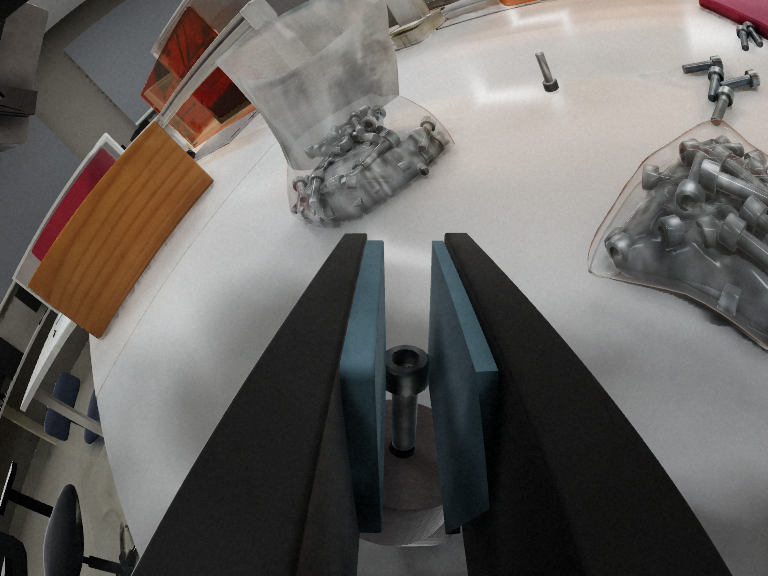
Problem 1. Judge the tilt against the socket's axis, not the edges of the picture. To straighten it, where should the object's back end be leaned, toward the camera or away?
It should be leaned away from the camera.

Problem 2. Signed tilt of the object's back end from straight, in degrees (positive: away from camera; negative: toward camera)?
-3°

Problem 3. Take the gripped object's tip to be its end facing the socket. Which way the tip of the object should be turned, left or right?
It should be turned to the left.

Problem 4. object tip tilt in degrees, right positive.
9

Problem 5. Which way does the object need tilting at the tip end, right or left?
Left
